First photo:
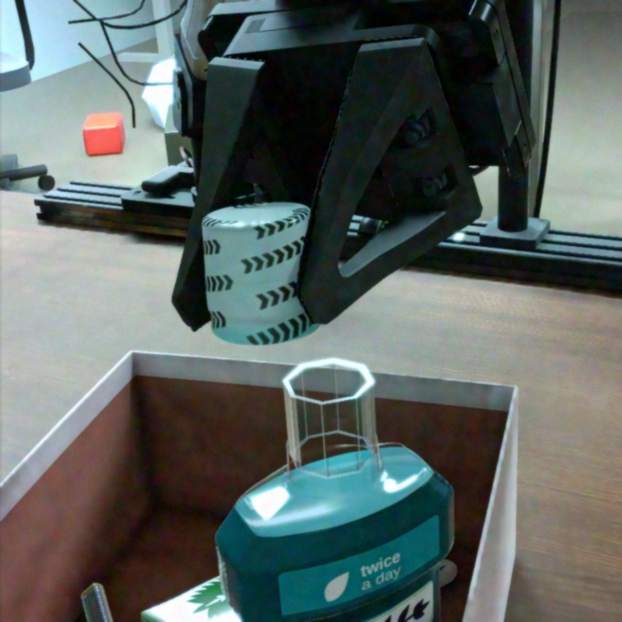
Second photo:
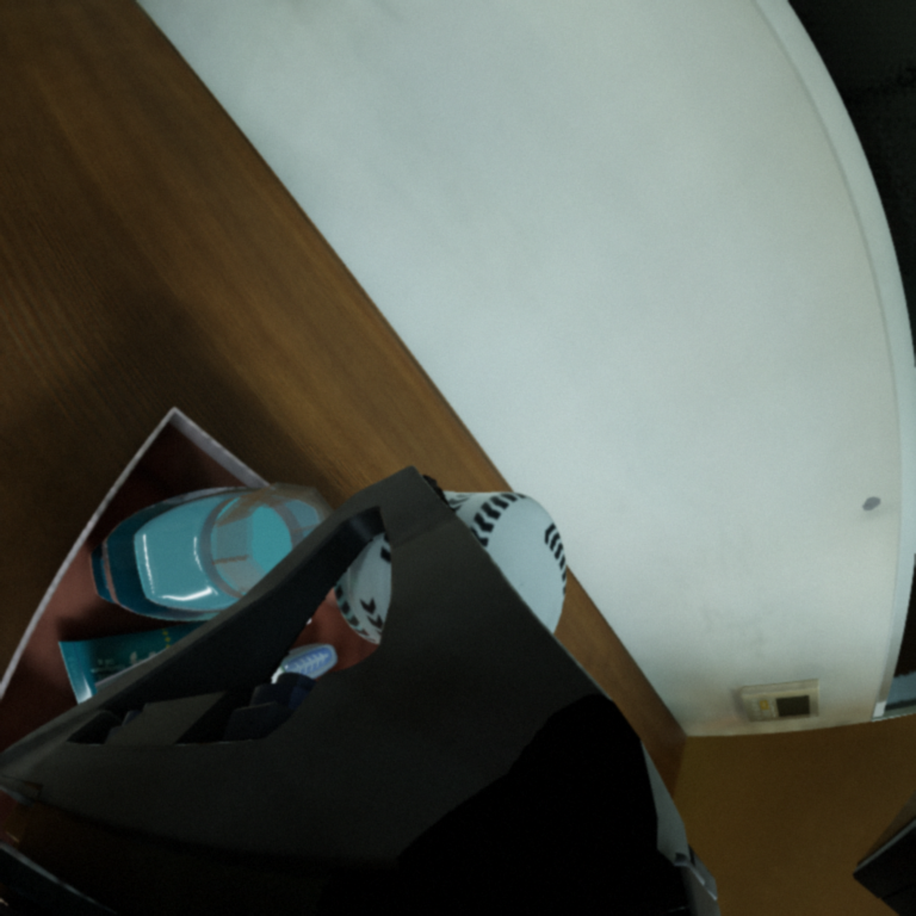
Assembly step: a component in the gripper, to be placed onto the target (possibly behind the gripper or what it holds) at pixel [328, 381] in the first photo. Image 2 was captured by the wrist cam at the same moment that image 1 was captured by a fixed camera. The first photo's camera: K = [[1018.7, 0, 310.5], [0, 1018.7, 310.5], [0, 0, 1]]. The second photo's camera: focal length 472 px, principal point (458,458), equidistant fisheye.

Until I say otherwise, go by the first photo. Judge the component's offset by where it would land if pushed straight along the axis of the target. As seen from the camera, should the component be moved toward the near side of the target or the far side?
near
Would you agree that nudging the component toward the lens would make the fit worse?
No
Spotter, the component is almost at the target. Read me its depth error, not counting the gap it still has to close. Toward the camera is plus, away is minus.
-4.8 mm
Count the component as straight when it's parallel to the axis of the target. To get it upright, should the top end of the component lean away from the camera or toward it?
toward
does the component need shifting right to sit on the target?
yes
